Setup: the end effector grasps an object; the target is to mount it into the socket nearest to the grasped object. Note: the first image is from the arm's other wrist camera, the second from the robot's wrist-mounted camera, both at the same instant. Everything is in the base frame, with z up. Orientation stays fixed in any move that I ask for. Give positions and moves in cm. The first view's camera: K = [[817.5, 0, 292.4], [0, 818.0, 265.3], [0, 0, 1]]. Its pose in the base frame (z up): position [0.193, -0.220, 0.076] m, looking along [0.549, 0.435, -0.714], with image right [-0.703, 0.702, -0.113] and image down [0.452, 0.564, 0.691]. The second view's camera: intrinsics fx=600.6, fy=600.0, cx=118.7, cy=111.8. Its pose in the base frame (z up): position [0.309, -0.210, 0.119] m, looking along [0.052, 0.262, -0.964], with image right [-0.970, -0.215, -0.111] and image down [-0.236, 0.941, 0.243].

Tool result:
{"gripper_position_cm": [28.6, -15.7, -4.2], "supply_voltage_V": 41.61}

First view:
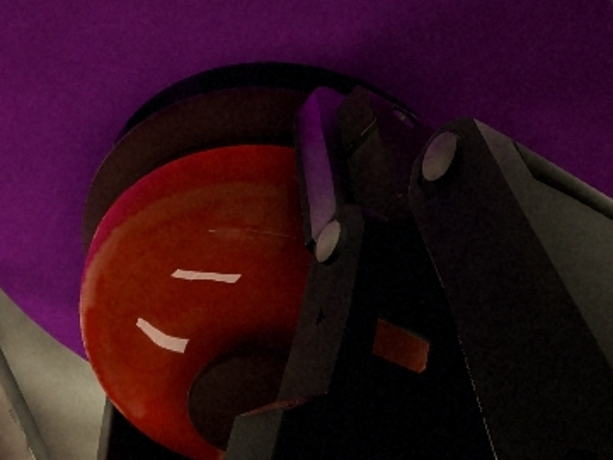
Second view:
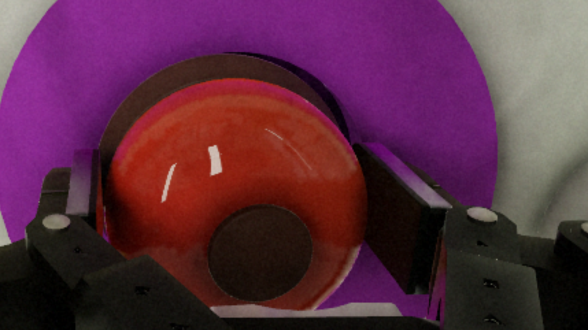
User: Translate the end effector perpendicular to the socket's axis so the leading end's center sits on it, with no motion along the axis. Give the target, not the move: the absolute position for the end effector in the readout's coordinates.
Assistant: [28.1, -15.7, -4.2]

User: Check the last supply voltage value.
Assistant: 41.61 V

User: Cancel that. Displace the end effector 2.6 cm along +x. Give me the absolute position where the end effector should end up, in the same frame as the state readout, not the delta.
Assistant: [31.2, -15.7, -4.2]
